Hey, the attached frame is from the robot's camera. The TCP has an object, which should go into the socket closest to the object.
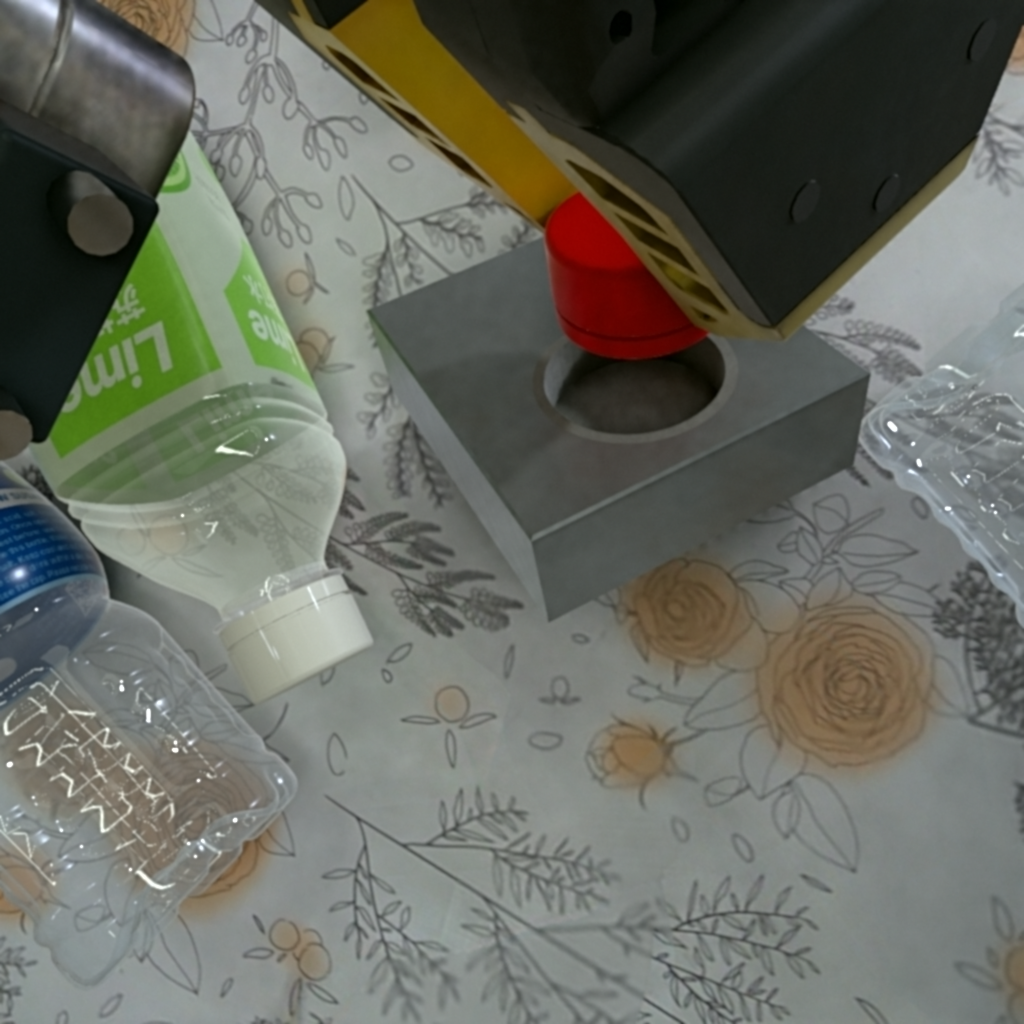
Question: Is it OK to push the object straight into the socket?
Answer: Not yet. Move the object 2.3 mm to the left and 5.4 mm nearer to the camera. Then guide it straight in.

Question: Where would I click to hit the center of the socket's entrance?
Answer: [633, 372]

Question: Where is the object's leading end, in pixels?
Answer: [641, 302]

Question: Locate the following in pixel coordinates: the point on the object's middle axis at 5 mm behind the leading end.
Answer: [639, 278]

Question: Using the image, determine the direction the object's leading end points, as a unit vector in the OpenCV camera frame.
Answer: [0.18, 0.63, 0.75]

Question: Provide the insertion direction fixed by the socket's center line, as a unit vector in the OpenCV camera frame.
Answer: [0.16, 0.66, 0.74]

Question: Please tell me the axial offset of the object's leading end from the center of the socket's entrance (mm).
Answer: 10.7 mm

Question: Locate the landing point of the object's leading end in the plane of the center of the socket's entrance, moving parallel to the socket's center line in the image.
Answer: [644, 351]

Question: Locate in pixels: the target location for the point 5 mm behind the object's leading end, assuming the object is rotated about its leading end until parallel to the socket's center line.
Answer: [640, 277]
